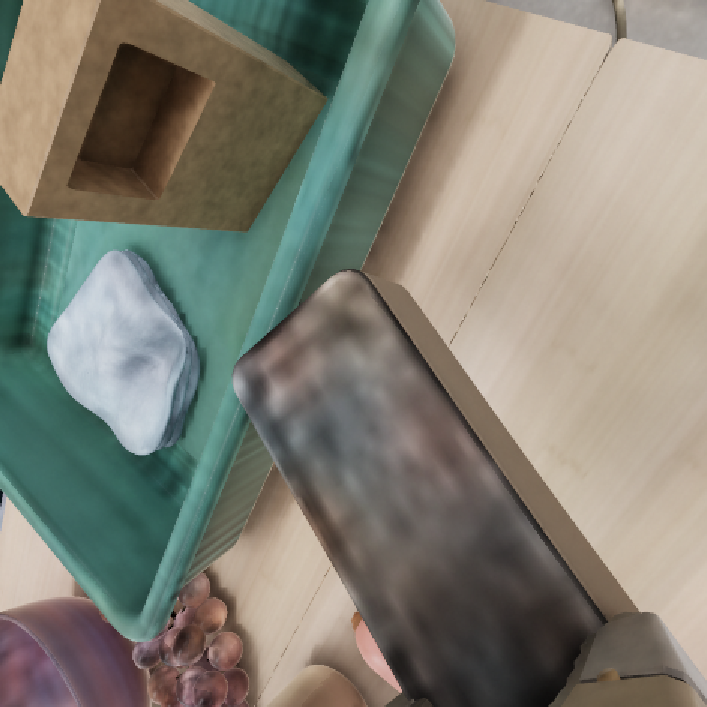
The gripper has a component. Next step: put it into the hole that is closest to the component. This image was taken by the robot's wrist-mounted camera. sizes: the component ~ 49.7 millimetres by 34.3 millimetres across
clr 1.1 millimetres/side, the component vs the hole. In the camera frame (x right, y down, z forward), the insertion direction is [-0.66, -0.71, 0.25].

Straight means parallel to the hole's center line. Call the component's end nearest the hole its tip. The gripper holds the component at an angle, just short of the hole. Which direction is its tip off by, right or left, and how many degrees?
Right, 9 degrees
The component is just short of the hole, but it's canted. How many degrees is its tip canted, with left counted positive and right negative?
-9°
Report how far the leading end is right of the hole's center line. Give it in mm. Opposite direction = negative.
+0.5
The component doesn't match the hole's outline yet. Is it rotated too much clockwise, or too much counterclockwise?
It's rotated too much clockwise.
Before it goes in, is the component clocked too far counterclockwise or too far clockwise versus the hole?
clockwise
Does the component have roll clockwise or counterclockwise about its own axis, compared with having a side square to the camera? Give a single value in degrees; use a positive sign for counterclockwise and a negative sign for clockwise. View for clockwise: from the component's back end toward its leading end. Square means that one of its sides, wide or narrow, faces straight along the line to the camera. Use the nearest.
+24
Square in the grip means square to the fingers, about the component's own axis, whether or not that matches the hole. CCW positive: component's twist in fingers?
-9°
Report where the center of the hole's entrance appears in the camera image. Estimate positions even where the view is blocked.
(143, 133)
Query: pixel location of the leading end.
(313, 319)
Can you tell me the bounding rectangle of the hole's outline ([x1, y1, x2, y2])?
[65, 39, 216, 200]
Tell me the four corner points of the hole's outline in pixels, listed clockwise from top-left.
(121, 39), (216, 82), (158, 200), (65, 188)
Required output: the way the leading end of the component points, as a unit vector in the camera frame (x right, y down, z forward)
[-0.54, -0.80, 0.27]
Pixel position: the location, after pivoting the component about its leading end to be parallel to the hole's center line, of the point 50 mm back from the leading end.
(431, 449)
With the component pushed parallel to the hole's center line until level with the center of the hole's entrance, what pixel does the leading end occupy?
(144, 133)
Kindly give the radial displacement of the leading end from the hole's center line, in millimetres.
0.7 mm
